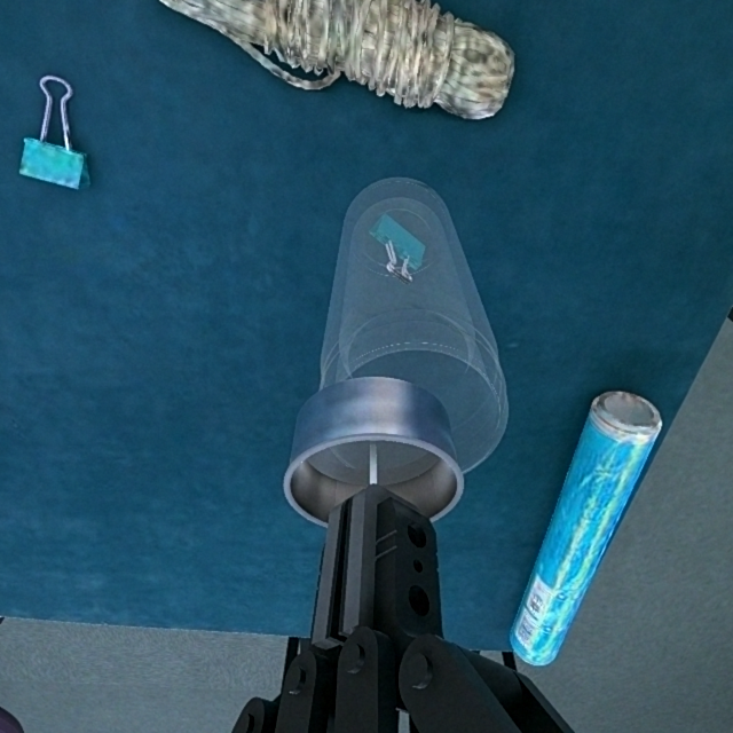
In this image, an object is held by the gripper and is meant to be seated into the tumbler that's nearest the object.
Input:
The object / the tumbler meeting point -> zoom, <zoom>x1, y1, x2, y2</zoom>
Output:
<zoom>180, 240, 560, 620</zoom>
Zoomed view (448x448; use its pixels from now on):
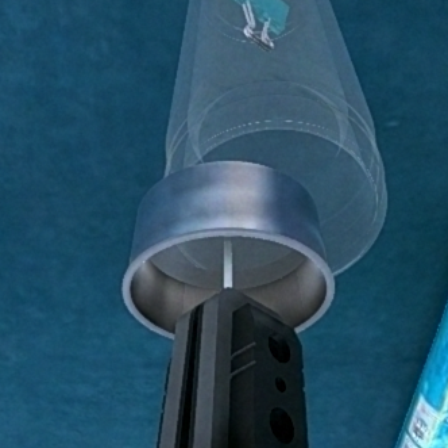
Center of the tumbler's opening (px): (275, 214)
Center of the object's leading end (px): (227, 223)
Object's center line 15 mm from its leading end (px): (228, 272)
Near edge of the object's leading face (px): (222, 160)
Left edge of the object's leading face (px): (137, 227)
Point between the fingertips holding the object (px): (233, 342)
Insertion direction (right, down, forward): [0.02, -0.55, 0.83]
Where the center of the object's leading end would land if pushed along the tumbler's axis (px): (227, 204)
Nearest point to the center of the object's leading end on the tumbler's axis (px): (276, 233)
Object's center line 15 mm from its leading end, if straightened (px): (226, 264)
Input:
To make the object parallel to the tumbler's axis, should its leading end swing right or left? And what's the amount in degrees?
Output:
Right, 1°
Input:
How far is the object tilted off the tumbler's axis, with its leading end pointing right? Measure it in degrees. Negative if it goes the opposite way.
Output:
-1
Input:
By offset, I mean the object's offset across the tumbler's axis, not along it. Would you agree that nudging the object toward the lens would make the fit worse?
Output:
Yes
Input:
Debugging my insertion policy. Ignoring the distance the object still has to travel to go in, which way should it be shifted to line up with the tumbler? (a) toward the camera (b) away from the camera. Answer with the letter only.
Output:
b
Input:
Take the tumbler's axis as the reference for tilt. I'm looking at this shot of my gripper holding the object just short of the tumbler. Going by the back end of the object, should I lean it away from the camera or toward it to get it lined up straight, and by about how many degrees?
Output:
Toward the camera, 11°
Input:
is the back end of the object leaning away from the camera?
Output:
yes
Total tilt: 11°
